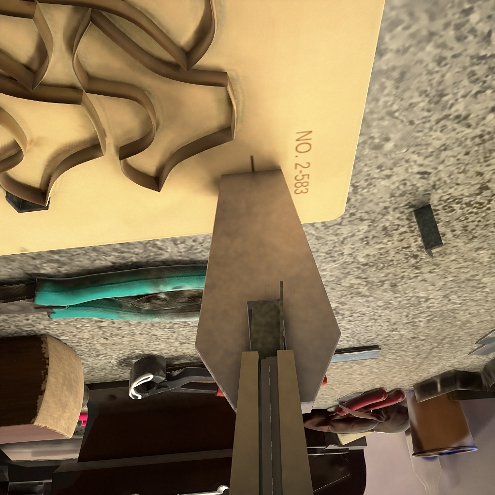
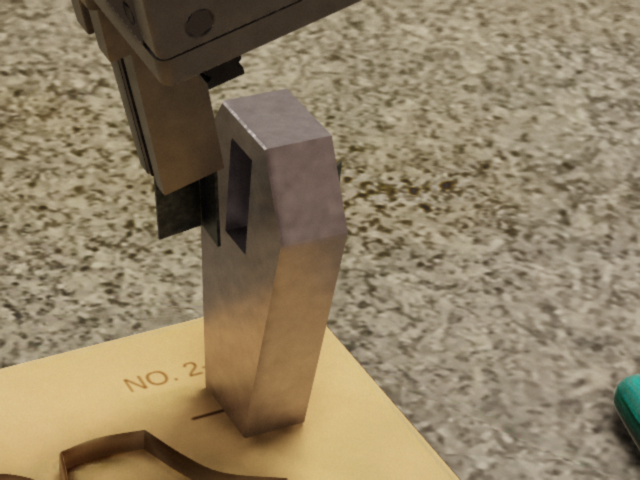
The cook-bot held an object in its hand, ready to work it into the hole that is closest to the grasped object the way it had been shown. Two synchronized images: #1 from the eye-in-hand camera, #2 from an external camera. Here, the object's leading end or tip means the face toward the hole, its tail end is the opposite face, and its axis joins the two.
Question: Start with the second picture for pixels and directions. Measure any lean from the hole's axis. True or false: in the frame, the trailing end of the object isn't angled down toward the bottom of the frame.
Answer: False

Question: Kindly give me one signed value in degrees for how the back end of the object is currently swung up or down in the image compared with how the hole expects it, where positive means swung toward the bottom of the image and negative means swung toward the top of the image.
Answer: +6.4°

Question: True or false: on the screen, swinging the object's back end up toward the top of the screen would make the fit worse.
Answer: False

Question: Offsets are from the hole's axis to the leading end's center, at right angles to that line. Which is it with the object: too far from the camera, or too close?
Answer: Too close to the camera, 1.5 mm.

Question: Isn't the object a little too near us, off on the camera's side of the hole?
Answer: Yes

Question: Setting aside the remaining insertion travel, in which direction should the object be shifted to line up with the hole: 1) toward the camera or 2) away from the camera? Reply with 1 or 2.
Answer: 2

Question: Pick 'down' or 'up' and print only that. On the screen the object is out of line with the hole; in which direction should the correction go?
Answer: down

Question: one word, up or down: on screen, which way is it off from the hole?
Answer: up

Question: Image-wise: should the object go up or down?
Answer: Down

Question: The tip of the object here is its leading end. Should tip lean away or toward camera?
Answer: away

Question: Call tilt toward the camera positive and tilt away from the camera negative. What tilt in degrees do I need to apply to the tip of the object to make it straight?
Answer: -5.0°
